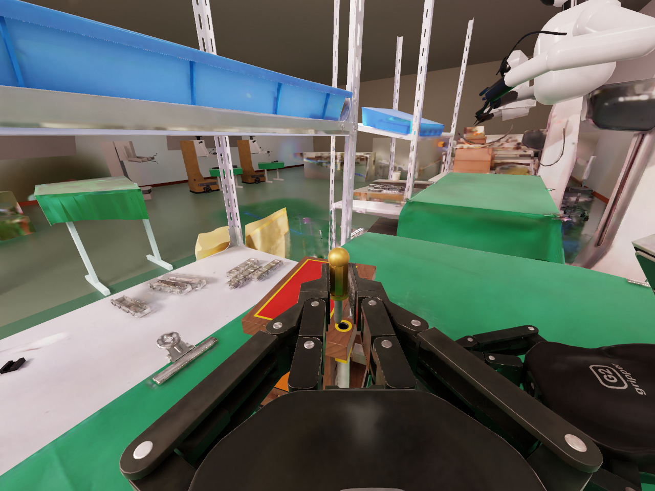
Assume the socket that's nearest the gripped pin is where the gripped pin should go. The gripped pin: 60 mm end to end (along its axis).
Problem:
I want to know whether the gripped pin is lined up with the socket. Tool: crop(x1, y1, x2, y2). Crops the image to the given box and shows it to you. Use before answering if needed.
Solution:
crop(270, 260, 370, 360)
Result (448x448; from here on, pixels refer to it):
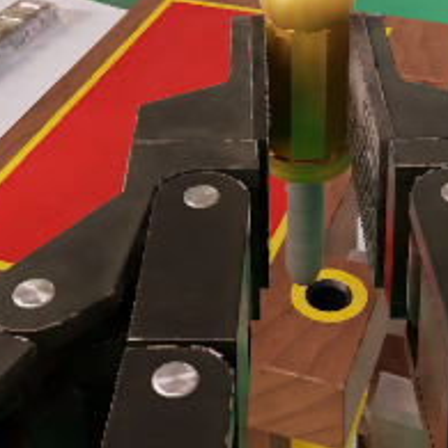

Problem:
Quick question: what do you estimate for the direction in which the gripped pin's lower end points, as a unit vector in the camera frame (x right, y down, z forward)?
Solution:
[0.01, 0.91, 0.42]

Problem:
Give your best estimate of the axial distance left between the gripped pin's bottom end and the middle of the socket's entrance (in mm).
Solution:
8.1 mm

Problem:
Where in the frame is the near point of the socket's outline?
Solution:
(329, 309)

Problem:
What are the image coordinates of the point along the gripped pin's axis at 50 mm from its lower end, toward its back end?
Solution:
(307, 9)

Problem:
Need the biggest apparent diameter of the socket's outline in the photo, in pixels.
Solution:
43 px

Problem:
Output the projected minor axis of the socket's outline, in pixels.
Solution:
29 px

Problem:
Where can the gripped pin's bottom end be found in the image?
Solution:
(304, 278)

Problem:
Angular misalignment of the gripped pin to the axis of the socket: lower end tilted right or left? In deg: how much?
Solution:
Left, 1°

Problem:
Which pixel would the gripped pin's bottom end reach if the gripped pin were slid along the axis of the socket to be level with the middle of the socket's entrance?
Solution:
(304, 317)

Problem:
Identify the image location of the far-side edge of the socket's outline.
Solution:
(328, 280)

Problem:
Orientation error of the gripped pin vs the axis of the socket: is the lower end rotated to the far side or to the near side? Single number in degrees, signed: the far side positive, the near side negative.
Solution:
+1

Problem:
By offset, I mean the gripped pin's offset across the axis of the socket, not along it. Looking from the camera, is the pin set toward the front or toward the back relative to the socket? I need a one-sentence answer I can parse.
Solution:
It is set toward the front.

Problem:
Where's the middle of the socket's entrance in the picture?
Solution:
(328, 294)
